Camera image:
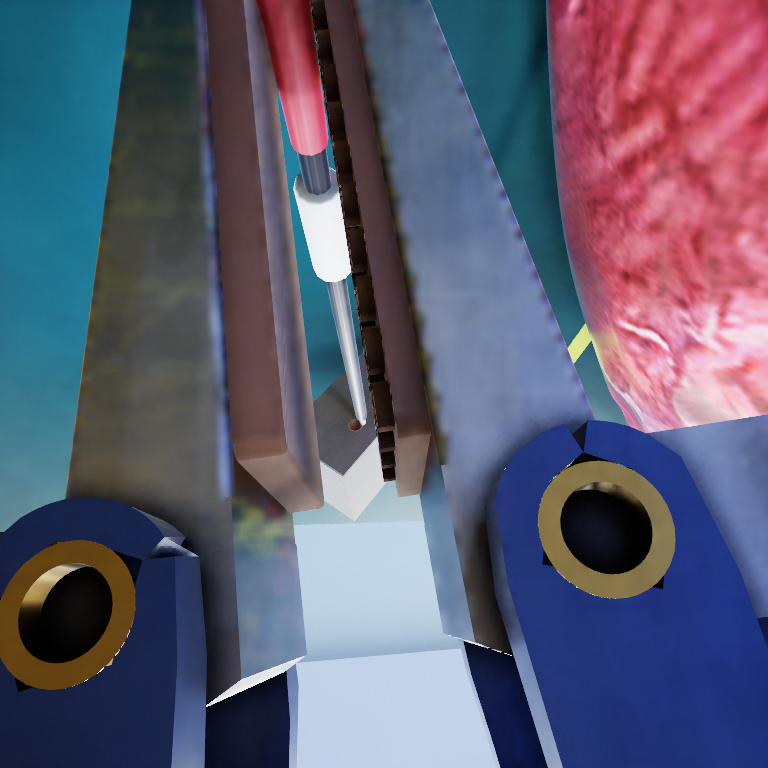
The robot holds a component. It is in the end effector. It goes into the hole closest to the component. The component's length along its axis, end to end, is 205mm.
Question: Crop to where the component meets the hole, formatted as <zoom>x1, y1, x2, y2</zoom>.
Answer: <zoom>310, 360, 410, 460</zoom>
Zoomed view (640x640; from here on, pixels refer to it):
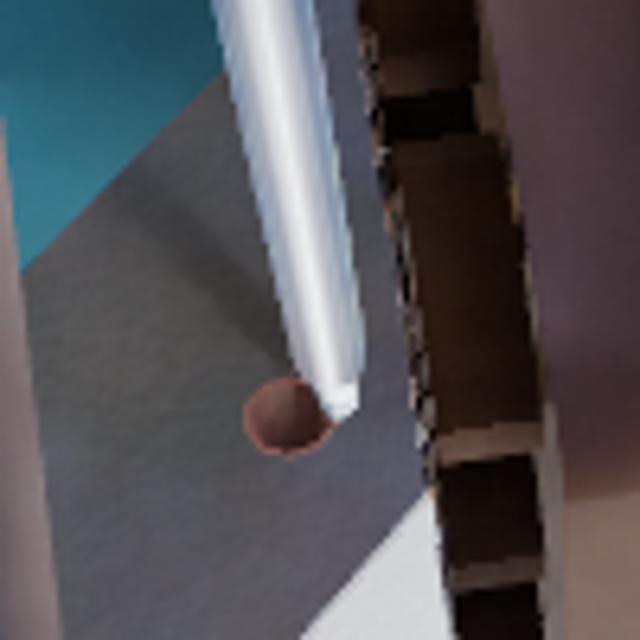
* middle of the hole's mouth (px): (290, 416)
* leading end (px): (338, 399)
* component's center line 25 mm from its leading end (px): (316, 282)
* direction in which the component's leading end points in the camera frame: [0.01, 0.31, 0.95]
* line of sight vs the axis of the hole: 34.3°
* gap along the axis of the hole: 1.1 mm
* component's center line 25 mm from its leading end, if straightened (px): (294, 144)
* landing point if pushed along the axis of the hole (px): (340, 409)
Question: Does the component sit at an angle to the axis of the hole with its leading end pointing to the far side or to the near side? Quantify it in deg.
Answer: 19.6° to the far side
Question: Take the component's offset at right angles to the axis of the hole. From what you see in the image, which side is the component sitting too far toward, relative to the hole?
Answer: The right
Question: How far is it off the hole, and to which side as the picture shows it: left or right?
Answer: 3.0 mm to the right
